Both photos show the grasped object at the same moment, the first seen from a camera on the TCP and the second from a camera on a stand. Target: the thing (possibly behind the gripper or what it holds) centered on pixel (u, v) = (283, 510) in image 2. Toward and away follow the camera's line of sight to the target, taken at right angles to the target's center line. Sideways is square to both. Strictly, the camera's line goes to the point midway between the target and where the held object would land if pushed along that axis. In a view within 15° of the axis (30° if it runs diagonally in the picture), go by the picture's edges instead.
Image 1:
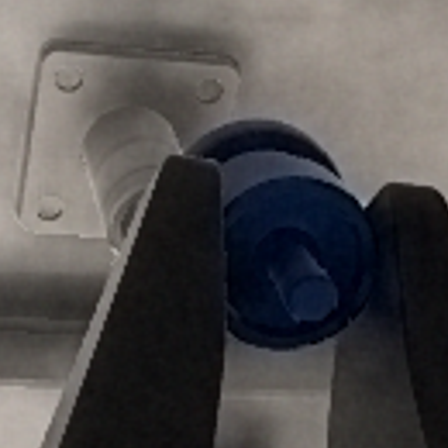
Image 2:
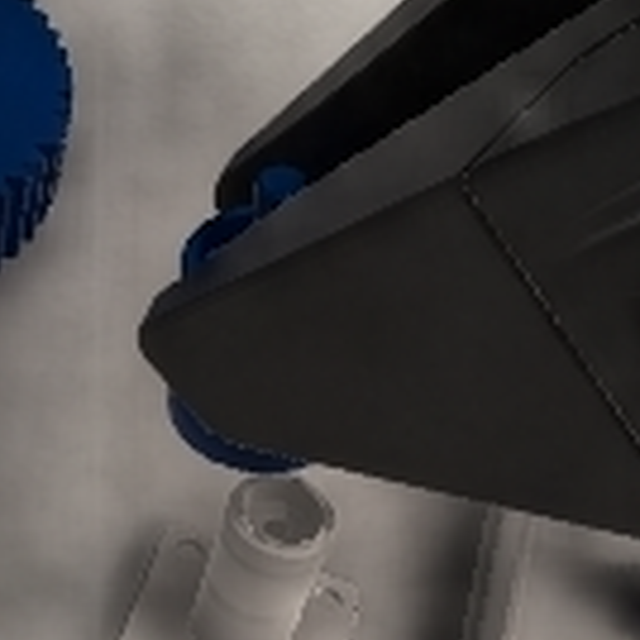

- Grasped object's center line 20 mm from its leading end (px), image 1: [307, 292]
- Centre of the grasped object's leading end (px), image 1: [251, 205]
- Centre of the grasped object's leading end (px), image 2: [261, 407]
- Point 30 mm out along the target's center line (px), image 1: [240, 437]
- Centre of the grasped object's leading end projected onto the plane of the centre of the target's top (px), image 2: [251, 438]

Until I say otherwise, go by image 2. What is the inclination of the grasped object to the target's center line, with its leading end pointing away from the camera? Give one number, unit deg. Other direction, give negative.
3

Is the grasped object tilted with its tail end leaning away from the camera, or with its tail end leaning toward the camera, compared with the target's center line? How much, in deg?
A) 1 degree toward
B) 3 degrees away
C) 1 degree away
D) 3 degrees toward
D

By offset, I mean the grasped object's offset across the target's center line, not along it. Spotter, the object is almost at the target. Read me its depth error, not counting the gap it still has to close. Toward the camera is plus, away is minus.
-6 mm

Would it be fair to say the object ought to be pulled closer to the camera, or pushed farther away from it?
pulled
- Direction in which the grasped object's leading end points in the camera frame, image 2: [-0.08, 0.68, 0.73]
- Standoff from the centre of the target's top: 3 mm
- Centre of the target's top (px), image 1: [159, 228]
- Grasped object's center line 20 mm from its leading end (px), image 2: [281, 199]
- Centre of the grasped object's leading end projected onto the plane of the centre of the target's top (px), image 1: [242, 186]
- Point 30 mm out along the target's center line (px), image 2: [400, 195]
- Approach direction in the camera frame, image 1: [-0.22, -0.29, 0.93]
